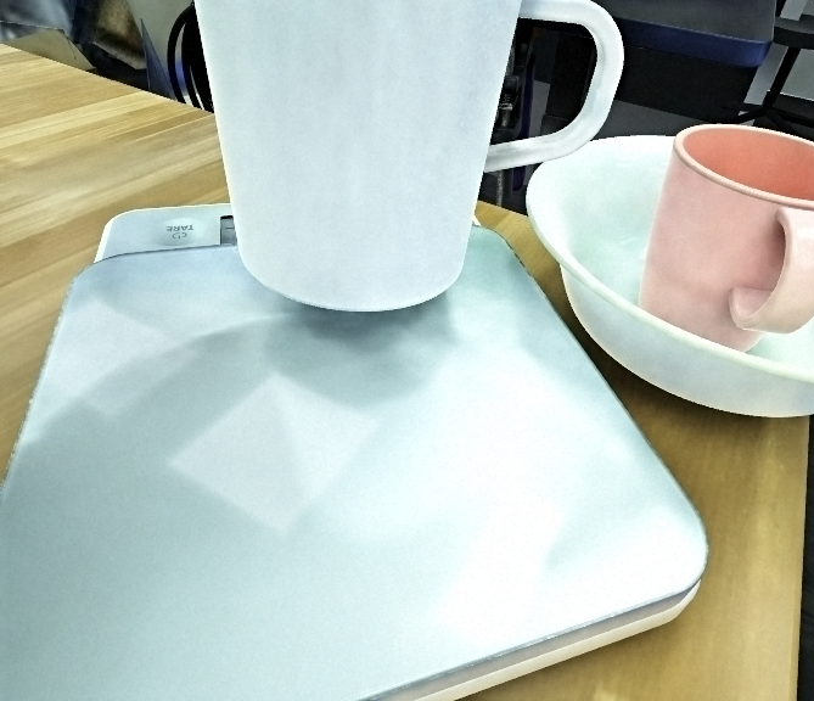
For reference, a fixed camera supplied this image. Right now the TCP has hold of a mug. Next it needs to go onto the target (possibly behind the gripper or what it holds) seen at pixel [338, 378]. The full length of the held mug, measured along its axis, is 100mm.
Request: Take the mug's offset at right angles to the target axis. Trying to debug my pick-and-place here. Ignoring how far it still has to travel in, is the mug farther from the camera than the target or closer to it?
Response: Farther

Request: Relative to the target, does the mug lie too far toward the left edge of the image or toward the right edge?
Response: It lies too far toward the right edge.

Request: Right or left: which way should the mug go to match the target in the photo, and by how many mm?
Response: Left, 8 mm

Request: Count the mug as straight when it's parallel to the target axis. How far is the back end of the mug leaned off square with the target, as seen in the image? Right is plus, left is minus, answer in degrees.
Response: 4.7°

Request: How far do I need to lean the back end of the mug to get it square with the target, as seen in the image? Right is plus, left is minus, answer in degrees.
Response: -4.7°

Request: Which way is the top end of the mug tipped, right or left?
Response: It's tipped right.

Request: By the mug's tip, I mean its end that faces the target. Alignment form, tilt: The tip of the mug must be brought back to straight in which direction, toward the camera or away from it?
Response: The tip must be brought back 2.7° away from the camera.

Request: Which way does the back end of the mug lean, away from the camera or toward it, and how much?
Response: Away from the camera, 2.7 degrees.

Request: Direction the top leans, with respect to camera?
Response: Away from the camera.
